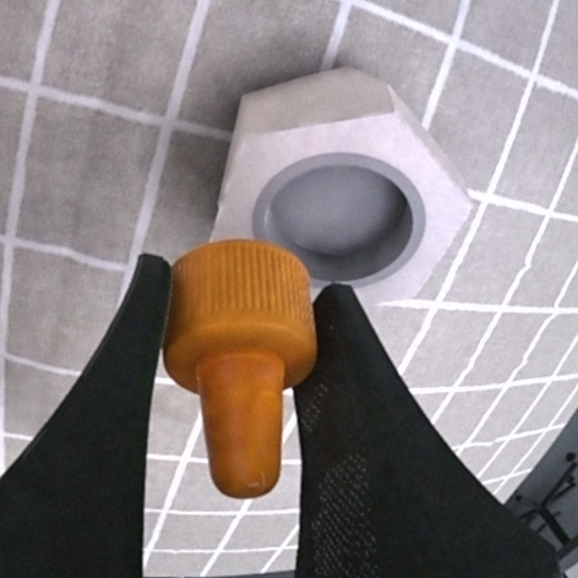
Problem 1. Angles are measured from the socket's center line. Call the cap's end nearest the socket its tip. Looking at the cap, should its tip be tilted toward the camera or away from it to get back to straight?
away
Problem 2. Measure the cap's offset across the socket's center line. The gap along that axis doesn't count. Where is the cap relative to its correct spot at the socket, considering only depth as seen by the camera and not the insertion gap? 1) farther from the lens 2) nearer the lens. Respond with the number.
1
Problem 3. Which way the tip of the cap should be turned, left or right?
It should be turned to the right.
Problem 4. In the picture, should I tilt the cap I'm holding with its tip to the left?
No
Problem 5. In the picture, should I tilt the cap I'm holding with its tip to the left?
No
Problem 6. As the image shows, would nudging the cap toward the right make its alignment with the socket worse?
No
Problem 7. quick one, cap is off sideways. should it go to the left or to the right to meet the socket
to the right
